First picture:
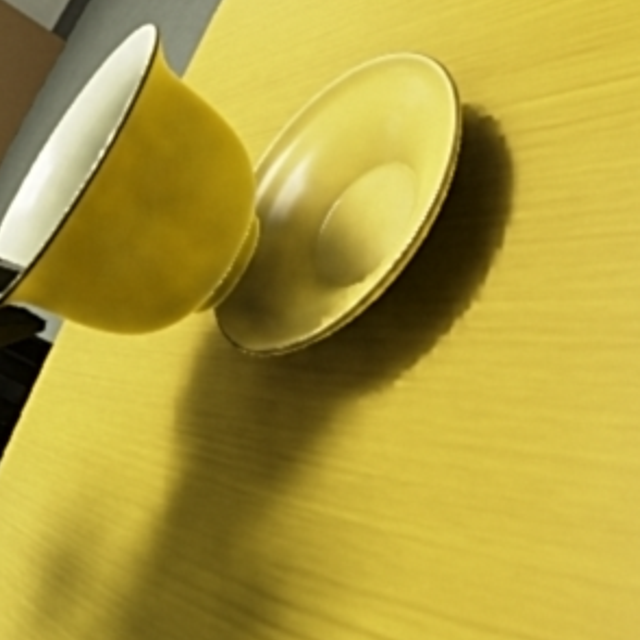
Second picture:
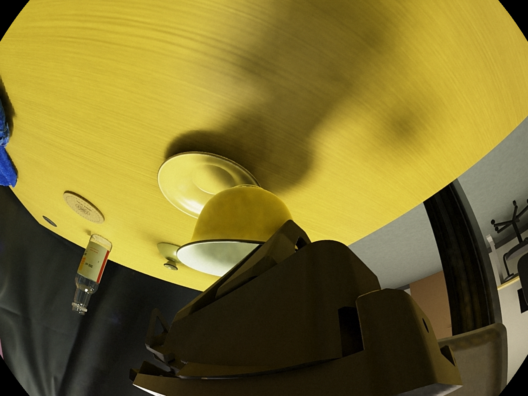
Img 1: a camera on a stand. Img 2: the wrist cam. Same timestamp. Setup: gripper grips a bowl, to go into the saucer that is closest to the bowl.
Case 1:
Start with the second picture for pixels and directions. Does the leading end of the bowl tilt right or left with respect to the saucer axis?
left
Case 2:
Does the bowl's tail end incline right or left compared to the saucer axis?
right
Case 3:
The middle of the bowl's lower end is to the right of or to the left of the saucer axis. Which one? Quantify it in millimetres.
right, 32.4 mm
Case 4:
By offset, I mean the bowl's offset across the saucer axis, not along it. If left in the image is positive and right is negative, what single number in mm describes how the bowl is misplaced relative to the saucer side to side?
-32.4 mm
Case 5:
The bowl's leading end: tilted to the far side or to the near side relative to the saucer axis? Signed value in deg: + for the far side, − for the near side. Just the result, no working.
-2.0
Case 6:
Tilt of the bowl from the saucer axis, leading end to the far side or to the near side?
near side
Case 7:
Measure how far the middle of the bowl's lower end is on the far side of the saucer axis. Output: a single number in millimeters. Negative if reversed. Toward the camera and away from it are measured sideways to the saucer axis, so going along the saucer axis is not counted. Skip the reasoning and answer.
-17.2
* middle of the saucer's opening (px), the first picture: (322, 194)
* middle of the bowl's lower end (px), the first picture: (224, 263)
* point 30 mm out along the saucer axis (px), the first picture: (240, 135)
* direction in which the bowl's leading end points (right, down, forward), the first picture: [0.79, 0.47, 0.39]
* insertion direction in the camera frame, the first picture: [0.74, 0.47, 0.49]
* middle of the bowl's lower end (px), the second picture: (247, 196)
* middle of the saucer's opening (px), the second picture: (208, 195)
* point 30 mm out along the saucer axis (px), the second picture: (199, 225)
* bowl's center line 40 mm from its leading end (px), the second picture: (245, 244)
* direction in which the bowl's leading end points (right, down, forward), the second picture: [0.01, -0.83, 0.55]
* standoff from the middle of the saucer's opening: 4.1 mm
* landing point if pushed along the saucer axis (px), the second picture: (248, 192)
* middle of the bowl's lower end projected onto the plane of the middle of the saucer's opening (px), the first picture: (235, 270)
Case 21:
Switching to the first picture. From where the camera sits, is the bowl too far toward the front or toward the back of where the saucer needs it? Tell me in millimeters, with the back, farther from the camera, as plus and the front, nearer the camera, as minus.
+18.7 mm
